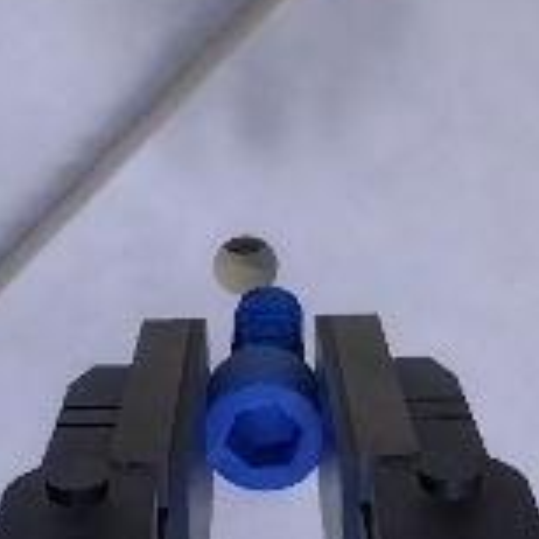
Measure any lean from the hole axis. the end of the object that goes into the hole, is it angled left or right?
right
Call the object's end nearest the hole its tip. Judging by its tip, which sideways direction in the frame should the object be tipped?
Left
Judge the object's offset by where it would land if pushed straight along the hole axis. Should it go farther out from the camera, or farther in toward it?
Farther out from the camera, 5.9 mm.
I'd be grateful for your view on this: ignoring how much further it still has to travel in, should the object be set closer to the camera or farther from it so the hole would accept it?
farther
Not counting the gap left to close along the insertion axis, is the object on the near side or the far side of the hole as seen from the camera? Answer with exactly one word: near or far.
near
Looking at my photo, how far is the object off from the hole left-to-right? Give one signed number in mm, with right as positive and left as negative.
+2.6 mm
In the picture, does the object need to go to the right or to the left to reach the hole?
It needs to go to the left.
